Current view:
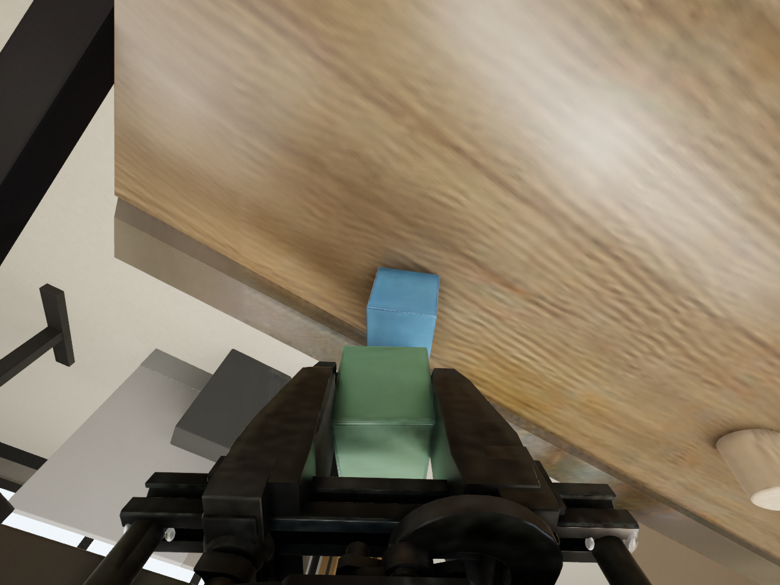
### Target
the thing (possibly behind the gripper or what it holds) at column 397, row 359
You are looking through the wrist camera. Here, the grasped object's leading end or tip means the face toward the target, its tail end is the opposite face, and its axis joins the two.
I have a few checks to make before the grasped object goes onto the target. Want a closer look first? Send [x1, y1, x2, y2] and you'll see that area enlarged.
[270, 230, 540, 500]
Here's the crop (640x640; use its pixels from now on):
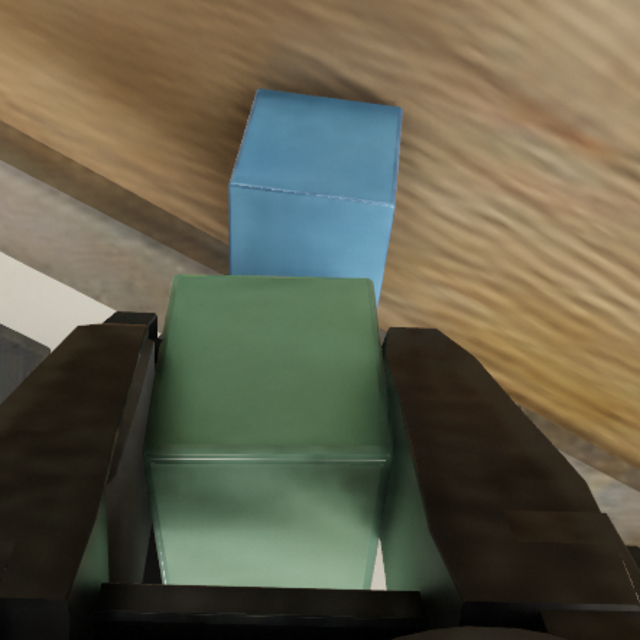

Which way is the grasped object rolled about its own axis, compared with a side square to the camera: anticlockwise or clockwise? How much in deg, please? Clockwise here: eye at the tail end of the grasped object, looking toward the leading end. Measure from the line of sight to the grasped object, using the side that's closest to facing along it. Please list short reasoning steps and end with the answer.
Across its leading end, its midline runs from (183,399) to (359,401)
Square to the camera, that would run from (183,398) to (359,402)
So it's rolled about 0°
Answer: 0 deg

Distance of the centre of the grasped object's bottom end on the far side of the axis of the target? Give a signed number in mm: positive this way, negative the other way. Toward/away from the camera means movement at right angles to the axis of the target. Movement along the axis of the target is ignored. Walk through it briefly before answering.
Leading end at (271,400), target at (301,306)
Gap along the axis ≈ 23.3 mm
Pushed straight on, it lands at (293,296)
Its miss has a component of 7.1 px nearer to the camera
Scale that way ≈ 3.3 px/mm
Offset = 7.1 / 3.3 = 2.2 mm
Answer: -2.2

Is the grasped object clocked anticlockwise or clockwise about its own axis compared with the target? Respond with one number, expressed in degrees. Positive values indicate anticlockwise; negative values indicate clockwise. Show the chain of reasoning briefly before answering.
Across its leading end, its midline runs from (183,399) to (359,401)
Matched to the target, that would run from (183,397) to (359,403)
So it's rolled about 2° anticlockwise
Answer: 2

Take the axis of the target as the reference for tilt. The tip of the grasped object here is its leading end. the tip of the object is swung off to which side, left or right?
left

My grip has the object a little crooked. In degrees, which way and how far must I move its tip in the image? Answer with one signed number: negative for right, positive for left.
-9°

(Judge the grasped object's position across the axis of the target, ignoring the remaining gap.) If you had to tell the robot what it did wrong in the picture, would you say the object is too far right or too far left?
I'd say it's too far left.

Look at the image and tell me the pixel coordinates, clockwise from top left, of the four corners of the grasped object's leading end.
(171,272), (374,275), (348,498), (193,495)

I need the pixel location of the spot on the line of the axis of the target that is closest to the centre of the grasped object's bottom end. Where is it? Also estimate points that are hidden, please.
(281,409)

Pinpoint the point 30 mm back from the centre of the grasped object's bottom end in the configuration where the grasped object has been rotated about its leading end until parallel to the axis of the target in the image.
(232,584)

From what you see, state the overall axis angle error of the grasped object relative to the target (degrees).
10 deg
